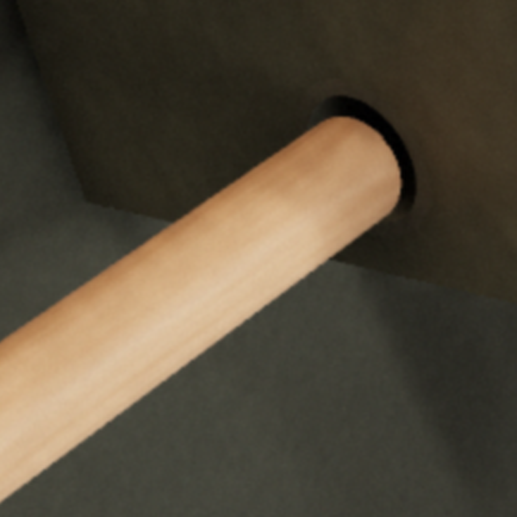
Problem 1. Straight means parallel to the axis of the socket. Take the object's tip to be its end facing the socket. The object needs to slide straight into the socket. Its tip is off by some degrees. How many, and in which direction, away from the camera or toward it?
3 degrees, away from the camera.

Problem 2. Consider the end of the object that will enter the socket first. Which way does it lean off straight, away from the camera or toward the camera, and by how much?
Away from the camera, 3°

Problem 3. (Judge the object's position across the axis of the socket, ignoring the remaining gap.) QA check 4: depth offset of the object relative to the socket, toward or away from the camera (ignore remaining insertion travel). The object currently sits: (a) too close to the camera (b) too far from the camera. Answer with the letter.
a
